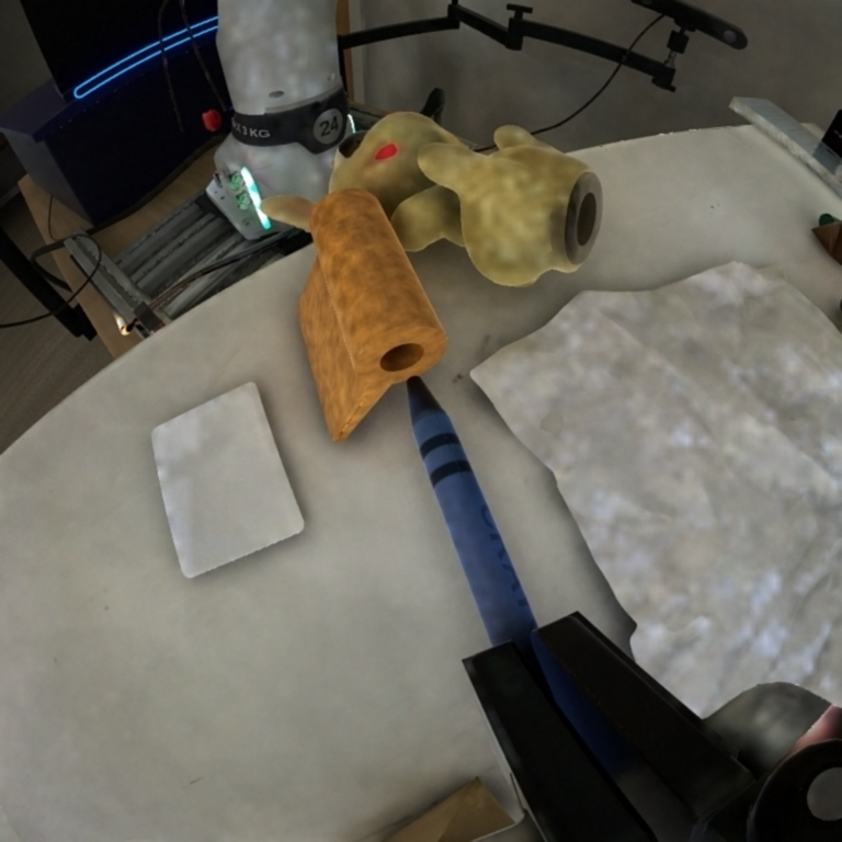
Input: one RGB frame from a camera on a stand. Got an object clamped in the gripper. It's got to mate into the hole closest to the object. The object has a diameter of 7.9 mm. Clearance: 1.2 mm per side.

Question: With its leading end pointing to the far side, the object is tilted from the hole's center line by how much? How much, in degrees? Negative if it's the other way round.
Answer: +11.5

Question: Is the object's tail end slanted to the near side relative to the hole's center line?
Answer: Yes

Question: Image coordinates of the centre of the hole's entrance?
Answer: [402, 357]

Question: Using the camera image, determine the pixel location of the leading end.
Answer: [413, 380]

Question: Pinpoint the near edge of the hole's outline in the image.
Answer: [397, 346]

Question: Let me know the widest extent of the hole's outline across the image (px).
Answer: 47 px

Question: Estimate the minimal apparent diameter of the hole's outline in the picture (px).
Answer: 24 px

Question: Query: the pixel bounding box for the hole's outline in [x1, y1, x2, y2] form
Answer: [379, 343, 423, 371]

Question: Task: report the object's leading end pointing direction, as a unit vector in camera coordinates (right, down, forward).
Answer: [-0.30, -0.78, 0.55]

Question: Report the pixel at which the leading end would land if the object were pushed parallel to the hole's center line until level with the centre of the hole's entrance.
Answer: [403, 356]

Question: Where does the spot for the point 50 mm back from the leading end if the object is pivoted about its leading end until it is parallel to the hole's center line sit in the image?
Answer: [505, 611]
